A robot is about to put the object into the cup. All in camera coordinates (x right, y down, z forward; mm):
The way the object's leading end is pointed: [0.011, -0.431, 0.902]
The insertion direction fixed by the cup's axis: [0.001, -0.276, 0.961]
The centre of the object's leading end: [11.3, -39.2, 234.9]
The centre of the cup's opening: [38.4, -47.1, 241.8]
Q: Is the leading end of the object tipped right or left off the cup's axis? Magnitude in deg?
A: 1° right

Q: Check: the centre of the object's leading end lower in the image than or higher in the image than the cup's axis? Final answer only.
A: Lower

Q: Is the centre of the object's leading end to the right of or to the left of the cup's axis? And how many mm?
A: 27.0 mm left

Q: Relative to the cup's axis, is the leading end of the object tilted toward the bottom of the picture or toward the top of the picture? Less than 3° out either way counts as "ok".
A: Up
